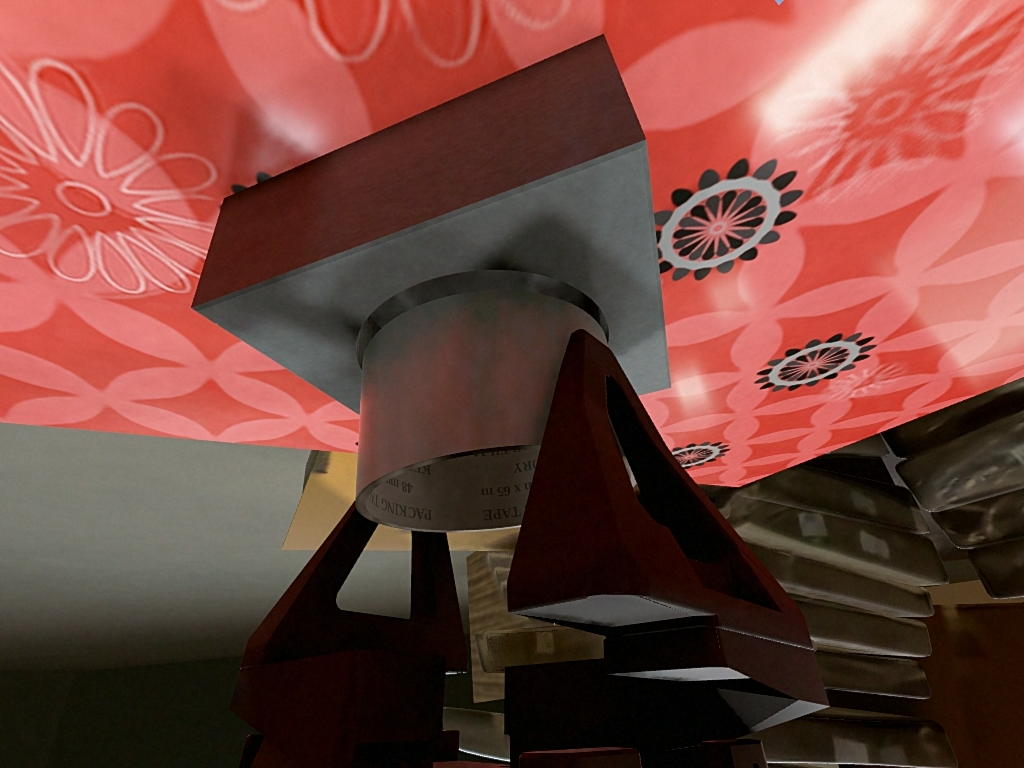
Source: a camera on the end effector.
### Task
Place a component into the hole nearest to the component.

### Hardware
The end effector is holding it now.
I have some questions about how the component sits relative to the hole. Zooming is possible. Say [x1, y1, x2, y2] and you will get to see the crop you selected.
[300, 190, 730, 620]
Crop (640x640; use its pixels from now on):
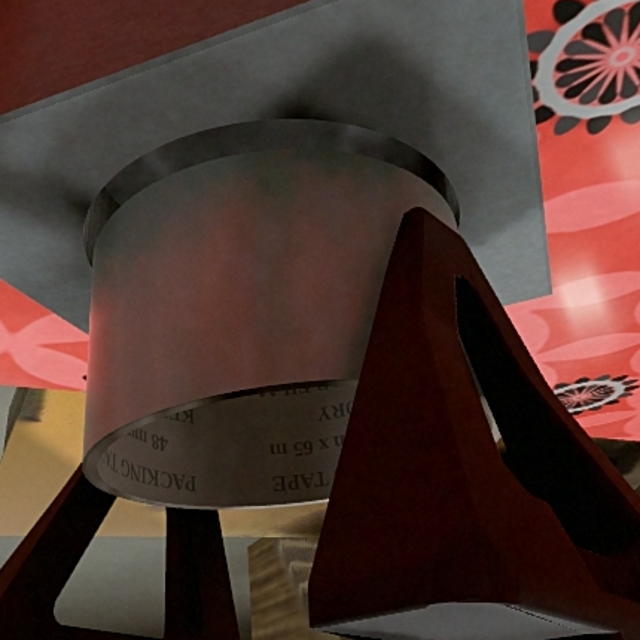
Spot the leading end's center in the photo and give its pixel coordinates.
[279, 268]
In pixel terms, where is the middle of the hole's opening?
[276, 249]
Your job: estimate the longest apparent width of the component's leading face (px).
365 px
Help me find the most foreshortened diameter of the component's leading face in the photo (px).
194 px
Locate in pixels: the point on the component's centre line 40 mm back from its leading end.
[296, 435]
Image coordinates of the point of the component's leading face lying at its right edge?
[454, 251]
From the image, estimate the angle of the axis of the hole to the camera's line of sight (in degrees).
57 degrees
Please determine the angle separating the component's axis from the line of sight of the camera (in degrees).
59 degrees
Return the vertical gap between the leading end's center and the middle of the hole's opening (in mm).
3.0 mm
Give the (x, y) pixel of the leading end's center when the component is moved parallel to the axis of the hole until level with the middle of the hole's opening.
[278, 257]
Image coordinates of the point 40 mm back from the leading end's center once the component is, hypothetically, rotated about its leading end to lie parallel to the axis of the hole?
[294, 435]
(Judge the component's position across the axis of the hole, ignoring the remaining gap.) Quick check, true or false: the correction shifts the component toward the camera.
True
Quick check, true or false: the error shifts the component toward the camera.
False
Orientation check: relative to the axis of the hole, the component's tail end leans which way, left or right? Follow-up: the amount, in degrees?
right, 1 degree
